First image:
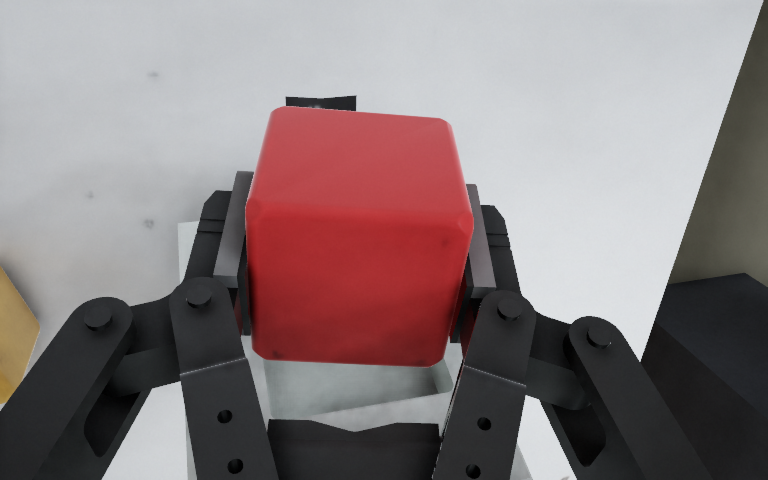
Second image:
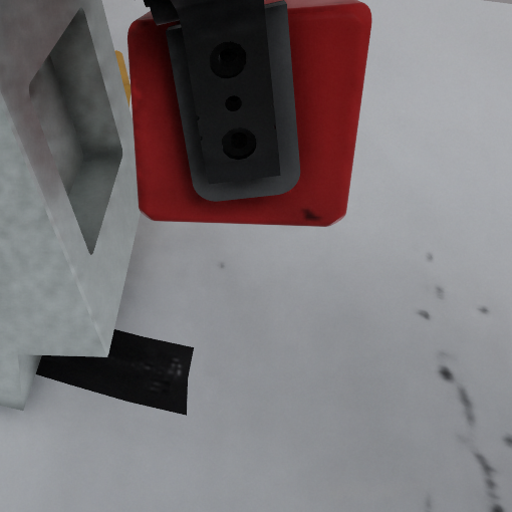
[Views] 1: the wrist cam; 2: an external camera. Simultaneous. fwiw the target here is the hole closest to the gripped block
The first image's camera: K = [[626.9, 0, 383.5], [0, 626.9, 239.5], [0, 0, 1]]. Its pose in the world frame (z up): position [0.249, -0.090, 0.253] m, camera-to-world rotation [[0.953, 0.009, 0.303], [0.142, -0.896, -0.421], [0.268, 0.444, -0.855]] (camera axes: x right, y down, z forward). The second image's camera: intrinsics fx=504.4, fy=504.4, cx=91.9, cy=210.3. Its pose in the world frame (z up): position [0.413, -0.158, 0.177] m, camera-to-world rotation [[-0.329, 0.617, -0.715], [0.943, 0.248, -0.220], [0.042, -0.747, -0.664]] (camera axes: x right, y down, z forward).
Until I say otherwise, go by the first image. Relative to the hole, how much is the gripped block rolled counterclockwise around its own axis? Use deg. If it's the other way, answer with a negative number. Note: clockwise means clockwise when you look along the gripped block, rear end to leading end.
-14
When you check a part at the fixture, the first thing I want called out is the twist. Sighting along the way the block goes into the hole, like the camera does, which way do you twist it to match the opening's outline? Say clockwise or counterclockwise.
counterclockwise
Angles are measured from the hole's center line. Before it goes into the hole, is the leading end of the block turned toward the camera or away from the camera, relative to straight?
toward
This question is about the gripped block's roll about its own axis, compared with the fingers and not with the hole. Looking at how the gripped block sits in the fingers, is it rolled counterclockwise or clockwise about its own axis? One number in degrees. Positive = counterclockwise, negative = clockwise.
0
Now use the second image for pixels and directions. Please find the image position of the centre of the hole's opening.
(86,128)
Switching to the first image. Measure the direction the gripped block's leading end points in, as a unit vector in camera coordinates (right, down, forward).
[-0.10, 0.78, 0.61]
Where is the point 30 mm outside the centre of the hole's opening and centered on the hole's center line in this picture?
(355,263)
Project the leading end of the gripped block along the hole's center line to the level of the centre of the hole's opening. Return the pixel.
(345,341)
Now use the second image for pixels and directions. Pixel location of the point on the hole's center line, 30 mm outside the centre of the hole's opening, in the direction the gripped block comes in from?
(192,114)
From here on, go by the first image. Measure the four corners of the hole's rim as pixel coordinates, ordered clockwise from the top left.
(251,277), (406,259), (456,390), (271,422)
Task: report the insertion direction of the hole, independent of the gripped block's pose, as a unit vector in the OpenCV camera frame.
[-0.11, 0.71, 0.70]
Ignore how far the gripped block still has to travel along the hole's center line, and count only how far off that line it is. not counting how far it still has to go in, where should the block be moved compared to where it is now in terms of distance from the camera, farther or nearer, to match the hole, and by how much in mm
farther, 4 mm
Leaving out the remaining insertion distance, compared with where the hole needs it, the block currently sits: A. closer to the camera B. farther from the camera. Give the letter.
A
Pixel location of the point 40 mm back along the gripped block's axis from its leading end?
(360,181)
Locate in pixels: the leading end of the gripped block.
(349,301)
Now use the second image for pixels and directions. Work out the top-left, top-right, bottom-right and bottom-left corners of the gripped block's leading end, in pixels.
(124,23), (157,2), (163,156), (137,222)
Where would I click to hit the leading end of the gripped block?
(148,104)
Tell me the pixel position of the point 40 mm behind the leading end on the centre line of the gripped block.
(308,99)
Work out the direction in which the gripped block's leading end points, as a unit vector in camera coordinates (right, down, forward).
[-0.96, -0.03, 0.28]
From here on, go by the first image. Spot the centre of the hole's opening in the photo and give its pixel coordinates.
(347,330)
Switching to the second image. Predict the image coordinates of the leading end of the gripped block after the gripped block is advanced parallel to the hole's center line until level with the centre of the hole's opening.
(84,113)
